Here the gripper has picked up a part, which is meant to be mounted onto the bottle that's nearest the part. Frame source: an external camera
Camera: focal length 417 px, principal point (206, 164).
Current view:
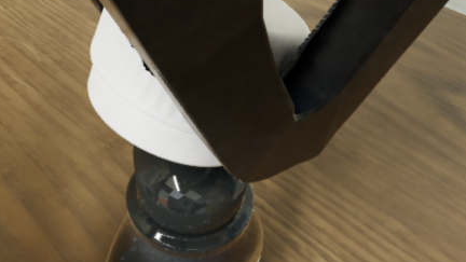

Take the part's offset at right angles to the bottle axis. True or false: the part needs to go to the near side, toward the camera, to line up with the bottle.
False
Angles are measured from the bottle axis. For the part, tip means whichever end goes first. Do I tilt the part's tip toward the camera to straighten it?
No.
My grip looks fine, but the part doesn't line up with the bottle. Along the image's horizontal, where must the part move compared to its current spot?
To the right of it.
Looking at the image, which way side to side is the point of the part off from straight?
Left
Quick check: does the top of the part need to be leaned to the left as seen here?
Yes.
